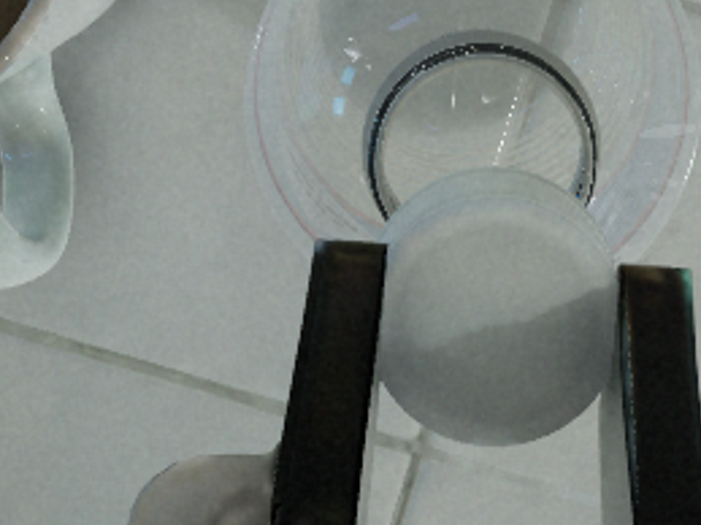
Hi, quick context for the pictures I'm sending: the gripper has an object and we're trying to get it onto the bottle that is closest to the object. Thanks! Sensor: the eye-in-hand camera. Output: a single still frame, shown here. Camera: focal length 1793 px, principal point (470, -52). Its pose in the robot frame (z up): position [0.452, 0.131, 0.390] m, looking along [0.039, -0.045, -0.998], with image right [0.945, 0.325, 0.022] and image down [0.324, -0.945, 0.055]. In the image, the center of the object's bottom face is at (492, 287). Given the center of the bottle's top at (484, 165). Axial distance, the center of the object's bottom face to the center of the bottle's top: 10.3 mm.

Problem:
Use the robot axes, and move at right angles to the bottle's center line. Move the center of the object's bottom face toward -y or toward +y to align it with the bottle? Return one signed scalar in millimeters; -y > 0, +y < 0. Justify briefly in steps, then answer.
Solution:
Move to the right ≈ -0.5 mm, along [0.95, 0.33, 0.00]
Move toward the bottom of the picture ≈ -11.0 mm, along [0.33, -0.95, 0.00]
y: -0.5 × 0.33 + -11.0 × -0.95 = 10.3 mm
Answer: -10.3
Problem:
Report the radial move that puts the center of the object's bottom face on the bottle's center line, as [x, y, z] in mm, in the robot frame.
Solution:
[-4.1, 10.2, 0.0]
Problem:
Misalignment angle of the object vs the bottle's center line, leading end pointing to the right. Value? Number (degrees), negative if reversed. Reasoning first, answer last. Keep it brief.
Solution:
Leading end at (492, 287)
10 mm back along its center line: (494, 317)
If it were straight, that would be at (495, 312)
The difference has a component of 0.7 px to the left
At about 10.17 px/mm, that's 0.7 / 10.17 = 0.1 mm
Its rear end leans asin(0.1 / 10) = 1° that way, so its leading end points to the right
Answer: 1
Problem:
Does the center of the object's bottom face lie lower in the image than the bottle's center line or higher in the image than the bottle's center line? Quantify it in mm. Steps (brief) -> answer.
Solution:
Leading end at (492, 287), bottle at (484, 165)
Gap along the axis ≈ 10.3 mm
Pushed straight on, it lands at (488, 264)
Its miss has a component of 99.4 px toward the bottom of the picture
Scale that way ≈ 9.05 px/mm
Offset = 99.4 / 9.05 = 11.0 mm
Answer: Lower, 11.0 mm
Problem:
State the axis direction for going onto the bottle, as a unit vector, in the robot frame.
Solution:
[0.00, 0.00, -1.00]
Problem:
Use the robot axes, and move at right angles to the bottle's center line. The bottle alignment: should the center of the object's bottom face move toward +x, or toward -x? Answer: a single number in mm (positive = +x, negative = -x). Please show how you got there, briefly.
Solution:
Move to the right ≈ -0.5 mm, along [0.95, 0.33, 0.00]
Move toward the bottom of the picture ≈ -11.0 mm, along [0.33, -0.95, 0.00]
x: -0.5 × 0.95 + -11.0 × 0.33 = -4.1 mm
Answer: -4.1
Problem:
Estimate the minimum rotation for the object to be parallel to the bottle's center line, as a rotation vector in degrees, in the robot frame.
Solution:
[-3, -1, 0]
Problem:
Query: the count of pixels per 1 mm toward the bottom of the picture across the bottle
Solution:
9.1
